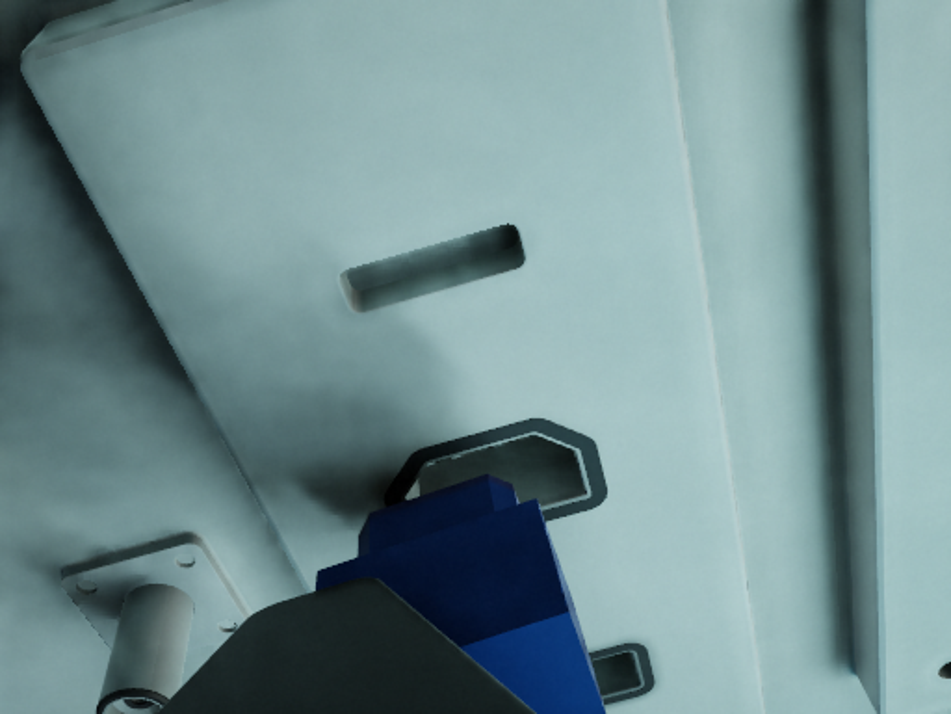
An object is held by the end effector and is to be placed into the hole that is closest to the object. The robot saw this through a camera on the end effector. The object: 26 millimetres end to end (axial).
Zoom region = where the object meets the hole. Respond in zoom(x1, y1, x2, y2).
zoom(190, 264, 640, 714)
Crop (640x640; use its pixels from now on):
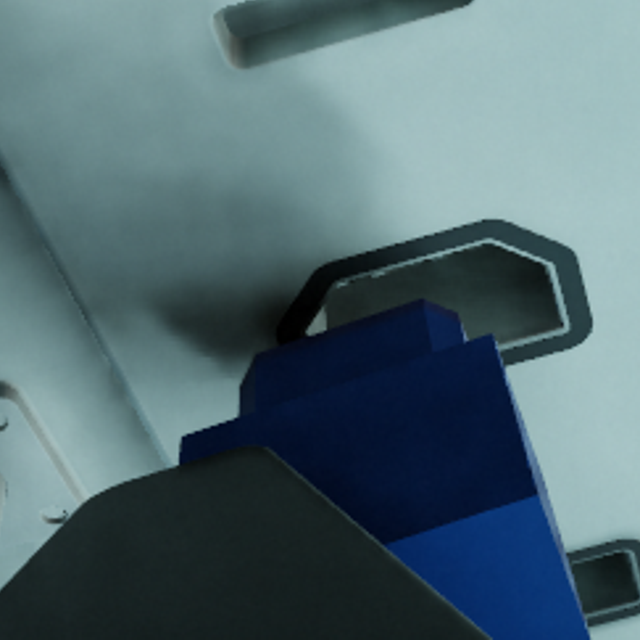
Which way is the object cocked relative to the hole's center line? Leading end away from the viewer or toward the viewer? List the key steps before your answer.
Leading end at (356, 370)
10 mm back along its center line: (365, 455)
If it were straight, that would be at (368, 477)
The difference has a component of 19.9 px toward the viewer
At about 10.43 px/mm, that's 19.9 / 10.43 = 1.9 mm
Its back end leans asin(1.9 / 10) = 11° that way, so its leading end points away from the viewer
=> away
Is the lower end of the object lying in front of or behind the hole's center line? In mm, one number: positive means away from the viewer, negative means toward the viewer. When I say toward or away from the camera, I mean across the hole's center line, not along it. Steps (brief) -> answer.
Leading end at (356, 370), hole at (430, 314)
Gap along the axis ≈ 4.5 mm
Pushed straight in, it lands at (352, 328)
Its miss has a component of 2.1 px away from the viewer
Scale that way ≈ 9.94 px/mm
Offset = 2.1 / 9.94 = 0.2 mm
=> 0.2
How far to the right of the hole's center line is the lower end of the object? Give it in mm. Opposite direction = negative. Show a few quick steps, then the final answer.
Leading end at (356, 370), hole at (430, 314)
Gap along the axis ≈ 4.5 mm
Pushed straight in, it lands at (352, 328)
Its miss has a component of 79.6 px to the left
Scale that way ≈ 13.34 px/mm
Offset = 79.6 / 13.34 = 6.0 mm
=> -6.0
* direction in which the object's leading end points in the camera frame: [-0.09, -0.40, 0.91]
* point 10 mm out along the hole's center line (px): (448, 412)
